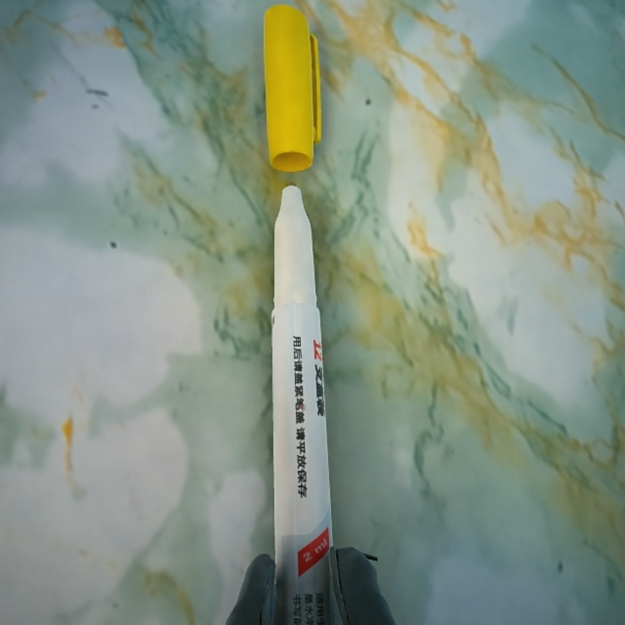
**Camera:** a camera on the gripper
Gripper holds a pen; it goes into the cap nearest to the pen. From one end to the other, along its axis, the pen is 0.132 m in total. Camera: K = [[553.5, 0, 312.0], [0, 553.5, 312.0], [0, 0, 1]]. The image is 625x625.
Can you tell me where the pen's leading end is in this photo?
x=291, y=181
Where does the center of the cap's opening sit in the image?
x=291, y=162
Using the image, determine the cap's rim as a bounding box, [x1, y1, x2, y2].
[272, 152, 310, 171]
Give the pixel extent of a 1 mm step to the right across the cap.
4.1
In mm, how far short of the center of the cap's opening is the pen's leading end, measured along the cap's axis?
8.5 mm
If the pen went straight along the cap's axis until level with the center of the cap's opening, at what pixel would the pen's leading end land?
x=289, y=148
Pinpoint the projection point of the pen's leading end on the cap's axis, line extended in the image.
x=292, y=193
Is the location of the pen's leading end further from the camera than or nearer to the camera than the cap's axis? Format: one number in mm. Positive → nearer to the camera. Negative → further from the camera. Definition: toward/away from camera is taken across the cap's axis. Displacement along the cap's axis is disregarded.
6.1
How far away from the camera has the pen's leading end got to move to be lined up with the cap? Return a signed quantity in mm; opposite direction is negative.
6.1
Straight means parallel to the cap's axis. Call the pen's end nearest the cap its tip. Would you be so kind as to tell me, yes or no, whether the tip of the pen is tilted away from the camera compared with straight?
Yes
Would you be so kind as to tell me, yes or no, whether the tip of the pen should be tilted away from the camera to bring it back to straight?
No
